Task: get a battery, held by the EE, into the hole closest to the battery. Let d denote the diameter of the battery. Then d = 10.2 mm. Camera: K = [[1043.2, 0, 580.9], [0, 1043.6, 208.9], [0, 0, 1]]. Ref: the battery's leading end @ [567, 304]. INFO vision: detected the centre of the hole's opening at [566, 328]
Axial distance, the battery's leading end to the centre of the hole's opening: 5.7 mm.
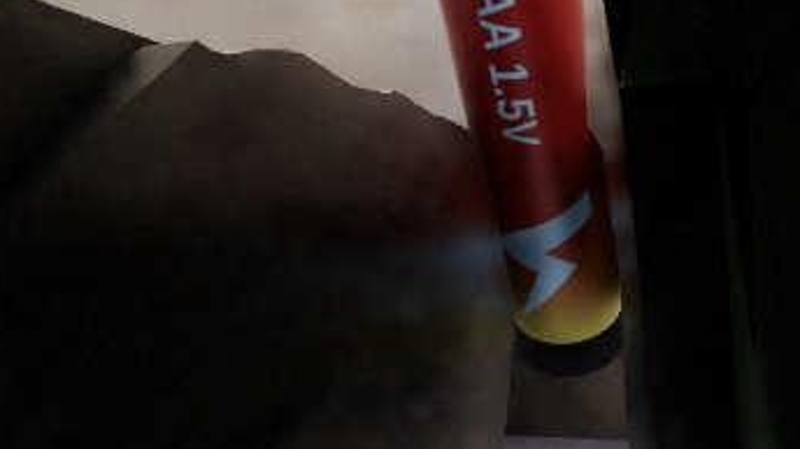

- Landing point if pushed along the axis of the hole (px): [566, 342]
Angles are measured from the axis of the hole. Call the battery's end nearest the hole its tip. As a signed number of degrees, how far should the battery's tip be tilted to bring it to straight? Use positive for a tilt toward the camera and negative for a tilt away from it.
-2°
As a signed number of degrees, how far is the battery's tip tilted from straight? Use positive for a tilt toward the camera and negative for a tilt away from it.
+2°
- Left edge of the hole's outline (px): [506, 325]
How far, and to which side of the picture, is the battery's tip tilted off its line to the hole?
8° to the right
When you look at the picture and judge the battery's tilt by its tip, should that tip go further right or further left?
The tip should go further left.
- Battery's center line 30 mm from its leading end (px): [517, 24]
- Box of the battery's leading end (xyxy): [511, 263, 623, 348]
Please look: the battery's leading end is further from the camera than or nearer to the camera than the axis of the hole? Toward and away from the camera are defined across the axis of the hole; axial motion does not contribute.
Nearer
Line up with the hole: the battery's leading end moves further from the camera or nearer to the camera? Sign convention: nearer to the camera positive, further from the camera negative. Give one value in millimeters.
-1.8
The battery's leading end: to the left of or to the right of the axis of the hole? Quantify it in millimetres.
Right, 0.1 mm
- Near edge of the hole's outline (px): [564, 377]
